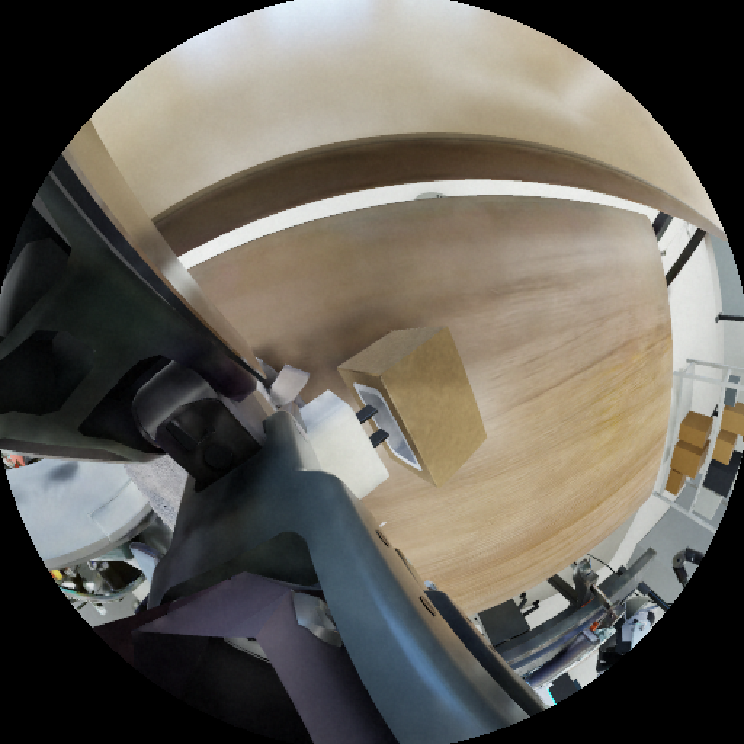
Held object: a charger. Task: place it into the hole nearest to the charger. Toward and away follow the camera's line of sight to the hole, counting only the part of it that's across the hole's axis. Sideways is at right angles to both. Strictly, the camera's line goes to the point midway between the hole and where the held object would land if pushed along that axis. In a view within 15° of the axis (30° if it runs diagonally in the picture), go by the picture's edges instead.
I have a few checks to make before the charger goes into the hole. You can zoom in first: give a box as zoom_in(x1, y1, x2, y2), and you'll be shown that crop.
zoom_in(270, 290, 480, 500)
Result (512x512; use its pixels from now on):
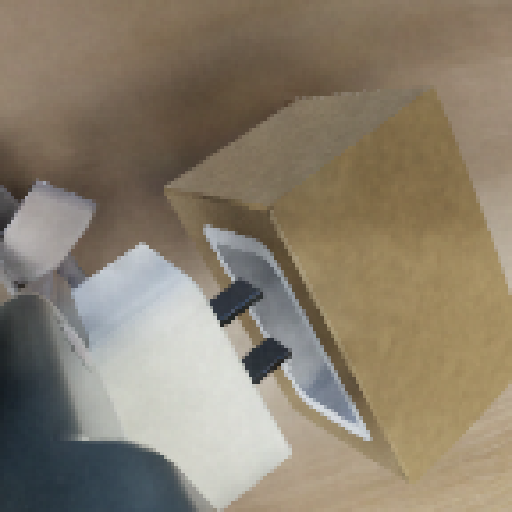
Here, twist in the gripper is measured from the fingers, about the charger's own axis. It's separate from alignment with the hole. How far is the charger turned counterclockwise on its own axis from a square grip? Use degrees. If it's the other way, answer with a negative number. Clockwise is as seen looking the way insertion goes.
-15
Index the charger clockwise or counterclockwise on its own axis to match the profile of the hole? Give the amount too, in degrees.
9° counterclockwise
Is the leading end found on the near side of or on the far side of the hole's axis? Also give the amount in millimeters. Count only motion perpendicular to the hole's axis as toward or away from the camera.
Can't tell exactly from this view: probably between 19 mm to the near side and 9 mm to the near side. A closer look or another angle would help.
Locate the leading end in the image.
(267, 317)
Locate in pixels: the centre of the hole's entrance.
(287, 336)
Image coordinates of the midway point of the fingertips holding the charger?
(84, 429)
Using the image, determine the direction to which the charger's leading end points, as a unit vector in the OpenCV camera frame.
[0.77, -0.54, 0.34]
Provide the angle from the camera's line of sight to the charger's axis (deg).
75
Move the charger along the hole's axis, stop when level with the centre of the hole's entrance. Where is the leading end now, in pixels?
(291, 297)
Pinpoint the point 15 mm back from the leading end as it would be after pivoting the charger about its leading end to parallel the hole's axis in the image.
(190, 377)
